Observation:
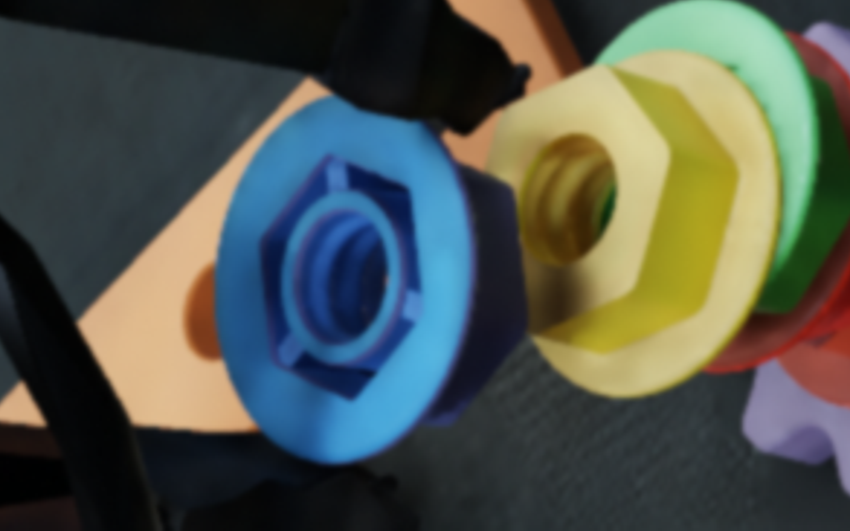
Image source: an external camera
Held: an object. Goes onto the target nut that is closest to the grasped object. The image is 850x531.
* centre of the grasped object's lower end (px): (434, 286)
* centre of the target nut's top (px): (566, 198)
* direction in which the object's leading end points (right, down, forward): [0.66, 0.12, 0.74]
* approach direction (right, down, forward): [0.64, 0.23, 0.74]
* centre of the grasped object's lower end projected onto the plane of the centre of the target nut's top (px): (519, 309)
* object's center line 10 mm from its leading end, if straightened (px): (359, 265)
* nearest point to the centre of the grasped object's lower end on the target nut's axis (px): (480, 173)
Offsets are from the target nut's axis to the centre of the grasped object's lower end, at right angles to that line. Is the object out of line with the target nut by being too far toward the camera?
No
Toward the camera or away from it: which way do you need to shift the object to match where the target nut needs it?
Toward
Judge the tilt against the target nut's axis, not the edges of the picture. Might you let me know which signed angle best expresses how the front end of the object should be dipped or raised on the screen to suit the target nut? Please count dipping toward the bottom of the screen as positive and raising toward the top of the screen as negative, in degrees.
+7°
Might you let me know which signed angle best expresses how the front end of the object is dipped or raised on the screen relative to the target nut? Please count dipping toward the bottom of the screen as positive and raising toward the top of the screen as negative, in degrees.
-7°
